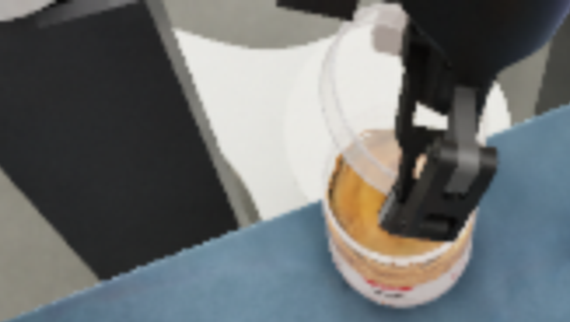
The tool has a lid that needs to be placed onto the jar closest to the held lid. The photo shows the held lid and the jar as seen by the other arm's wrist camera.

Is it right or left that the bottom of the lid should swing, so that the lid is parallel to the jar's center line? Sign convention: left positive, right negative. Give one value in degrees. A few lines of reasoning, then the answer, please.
Bottom at (400, 114)
10 mm back along its center line: (409, 102)
If it were straight, that would be at (400, 101)
The difference has a component of 9.5 px right
At about 2.12 px/mm, that's 9.5 / 2.12 = 4.5 mm
Its rear end leans asin(4.5 / 10) = 27° that way, so its bottom points left
Final answer: -27
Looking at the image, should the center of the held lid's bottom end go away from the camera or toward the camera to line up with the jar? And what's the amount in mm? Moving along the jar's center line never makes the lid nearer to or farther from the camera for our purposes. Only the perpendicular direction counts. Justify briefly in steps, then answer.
Bottom at (400, 114), jar at (400, 181)
Gap along the axis ≈ 22.2 mm
Pushed straight on, it lands at (400, 141)
Its miss has a component of 40.6 px away from the camera
Scale that way ≈ 1.97 px/mm
Offset = 40.6 / 1.97 = 20.6 mm
Final answer: toward, 20.6 mm
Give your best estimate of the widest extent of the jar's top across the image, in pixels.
160 px
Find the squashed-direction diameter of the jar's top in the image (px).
154 px
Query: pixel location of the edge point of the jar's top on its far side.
(398, 102)
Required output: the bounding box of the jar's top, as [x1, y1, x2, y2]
[320, 102, 478, 260]
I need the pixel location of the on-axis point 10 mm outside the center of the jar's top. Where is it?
(399, 170)
